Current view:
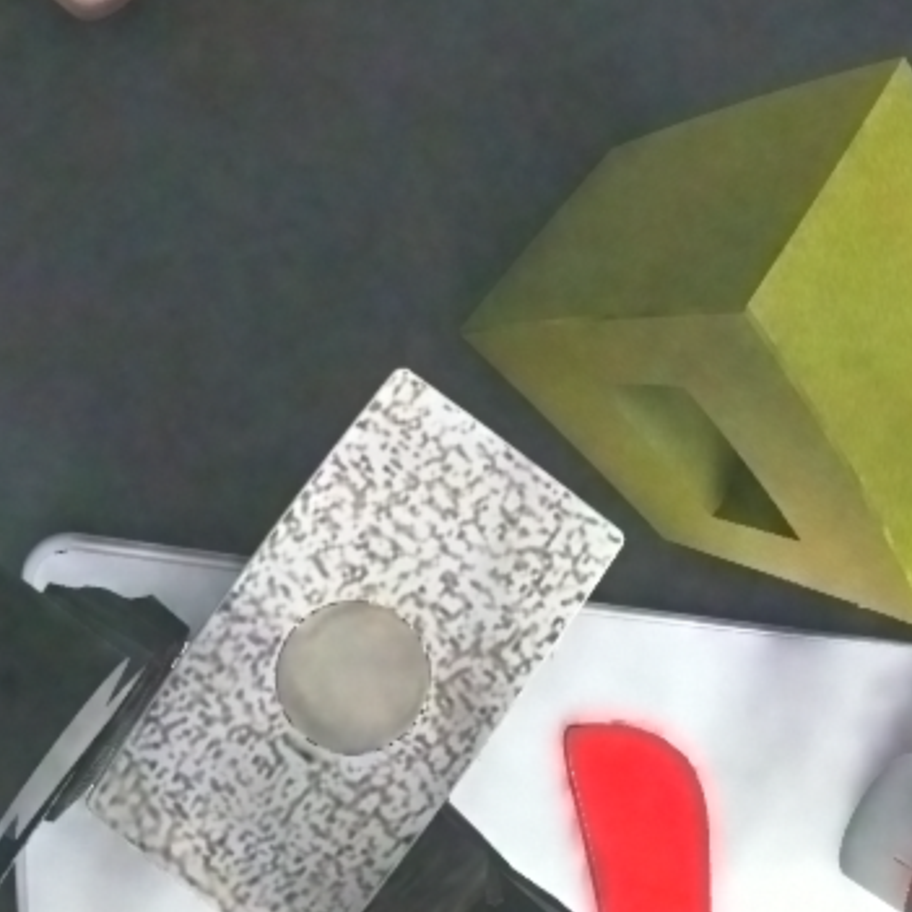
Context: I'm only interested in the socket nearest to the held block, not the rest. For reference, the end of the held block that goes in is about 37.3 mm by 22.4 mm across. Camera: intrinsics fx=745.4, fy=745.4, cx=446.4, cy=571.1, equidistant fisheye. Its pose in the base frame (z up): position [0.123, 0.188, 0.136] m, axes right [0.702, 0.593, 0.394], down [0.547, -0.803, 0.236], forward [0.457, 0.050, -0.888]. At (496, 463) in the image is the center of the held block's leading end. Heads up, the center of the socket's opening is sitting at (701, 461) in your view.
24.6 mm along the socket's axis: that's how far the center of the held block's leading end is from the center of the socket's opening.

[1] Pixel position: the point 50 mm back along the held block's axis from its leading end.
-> (287, 763)

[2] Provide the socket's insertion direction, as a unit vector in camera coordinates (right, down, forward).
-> [0.59, -0.80, 0.05]

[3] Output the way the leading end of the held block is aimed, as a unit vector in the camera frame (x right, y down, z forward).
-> [0.56, -0.82, 0.13]

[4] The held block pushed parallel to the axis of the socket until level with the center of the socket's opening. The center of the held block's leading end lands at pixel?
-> (593, 334)

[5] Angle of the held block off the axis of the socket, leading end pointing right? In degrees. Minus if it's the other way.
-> -2.1

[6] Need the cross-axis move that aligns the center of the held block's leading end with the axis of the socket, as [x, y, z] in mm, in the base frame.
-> [30.4, 0.0, -0.8]

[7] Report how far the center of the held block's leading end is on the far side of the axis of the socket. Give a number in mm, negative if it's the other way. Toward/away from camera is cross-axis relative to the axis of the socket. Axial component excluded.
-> -16.9

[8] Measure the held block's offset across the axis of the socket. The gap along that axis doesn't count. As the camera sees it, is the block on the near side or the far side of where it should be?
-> the near side

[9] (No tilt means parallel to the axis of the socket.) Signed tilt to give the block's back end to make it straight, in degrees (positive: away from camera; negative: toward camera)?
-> +4.3°

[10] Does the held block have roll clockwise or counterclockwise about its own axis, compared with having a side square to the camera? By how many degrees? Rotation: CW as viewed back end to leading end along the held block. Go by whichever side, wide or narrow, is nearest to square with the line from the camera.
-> Clockwise, 6.8°

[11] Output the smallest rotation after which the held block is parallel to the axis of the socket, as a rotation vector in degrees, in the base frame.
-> [5, 0, 1]

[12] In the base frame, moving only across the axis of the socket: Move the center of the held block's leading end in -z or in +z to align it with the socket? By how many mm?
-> -z, 0.8 mm

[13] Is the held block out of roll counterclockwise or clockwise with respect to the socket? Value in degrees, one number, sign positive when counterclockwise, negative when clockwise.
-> 19.2

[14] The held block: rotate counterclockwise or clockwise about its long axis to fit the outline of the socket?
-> Clockwise

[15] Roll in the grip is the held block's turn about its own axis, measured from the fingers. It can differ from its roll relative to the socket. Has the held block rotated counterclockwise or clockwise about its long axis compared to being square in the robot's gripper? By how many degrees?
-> Counterclockwise, 10.3°

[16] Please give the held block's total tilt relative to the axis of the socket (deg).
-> 4.8°
